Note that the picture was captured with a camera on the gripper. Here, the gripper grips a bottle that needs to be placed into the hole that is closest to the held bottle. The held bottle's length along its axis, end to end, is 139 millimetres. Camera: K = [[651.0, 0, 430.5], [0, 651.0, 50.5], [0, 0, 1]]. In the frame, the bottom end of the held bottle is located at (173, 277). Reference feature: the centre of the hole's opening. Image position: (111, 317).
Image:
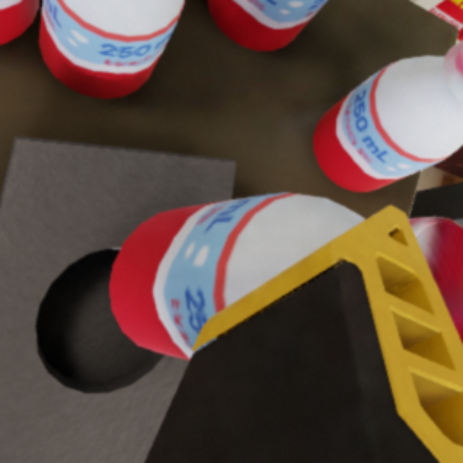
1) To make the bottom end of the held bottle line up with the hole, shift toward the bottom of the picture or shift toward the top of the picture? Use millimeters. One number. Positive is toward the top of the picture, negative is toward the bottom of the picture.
-13.4
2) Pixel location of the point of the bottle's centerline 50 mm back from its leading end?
(239, 280)
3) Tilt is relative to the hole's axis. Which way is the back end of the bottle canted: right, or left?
It's canted right.
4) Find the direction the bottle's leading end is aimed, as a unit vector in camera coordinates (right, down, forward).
[-0.67, 0.23, 0.70]
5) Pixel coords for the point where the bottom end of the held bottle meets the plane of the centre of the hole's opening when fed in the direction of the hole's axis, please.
(166, 277)
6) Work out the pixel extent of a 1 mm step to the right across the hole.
3.1
